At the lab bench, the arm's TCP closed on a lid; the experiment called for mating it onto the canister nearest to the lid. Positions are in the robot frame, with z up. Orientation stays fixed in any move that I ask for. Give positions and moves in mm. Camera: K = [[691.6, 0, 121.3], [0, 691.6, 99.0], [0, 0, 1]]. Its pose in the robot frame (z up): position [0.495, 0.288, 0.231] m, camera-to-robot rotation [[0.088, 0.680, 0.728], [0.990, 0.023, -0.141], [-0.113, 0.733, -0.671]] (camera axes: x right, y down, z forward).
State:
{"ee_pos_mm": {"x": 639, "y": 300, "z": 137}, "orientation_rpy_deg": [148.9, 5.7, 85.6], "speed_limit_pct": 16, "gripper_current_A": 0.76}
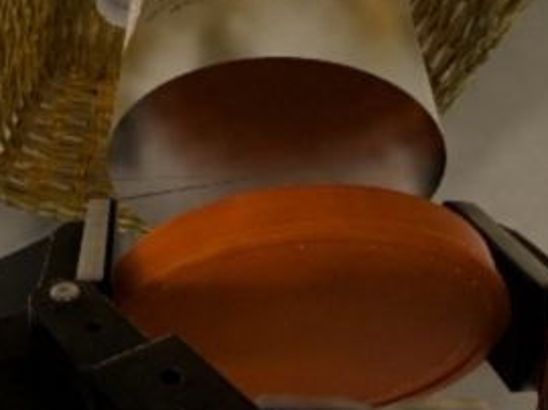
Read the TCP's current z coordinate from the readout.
137 mm
